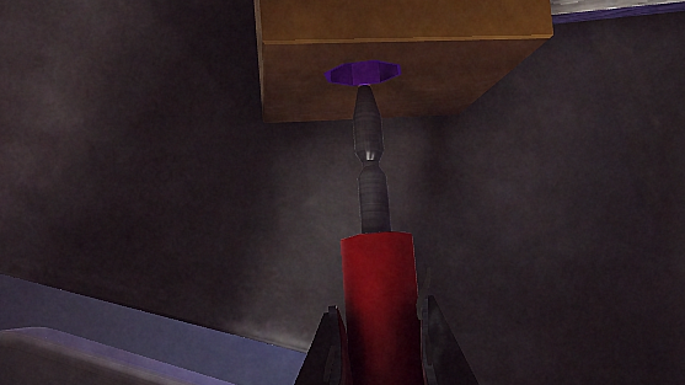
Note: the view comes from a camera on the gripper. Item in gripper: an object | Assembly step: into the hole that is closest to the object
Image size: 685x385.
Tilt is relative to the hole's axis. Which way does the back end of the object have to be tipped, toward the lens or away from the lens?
Away from the lens
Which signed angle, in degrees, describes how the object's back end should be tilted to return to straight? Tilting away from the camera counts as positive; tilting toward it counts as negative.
+7.0°
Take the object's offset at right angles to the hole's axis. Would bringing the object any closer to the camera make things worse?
Yes
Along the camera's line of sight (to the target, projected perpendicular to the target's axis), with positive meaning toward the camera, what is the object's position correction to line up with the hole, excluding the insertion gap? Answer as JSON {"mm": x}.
{"mm": -8}
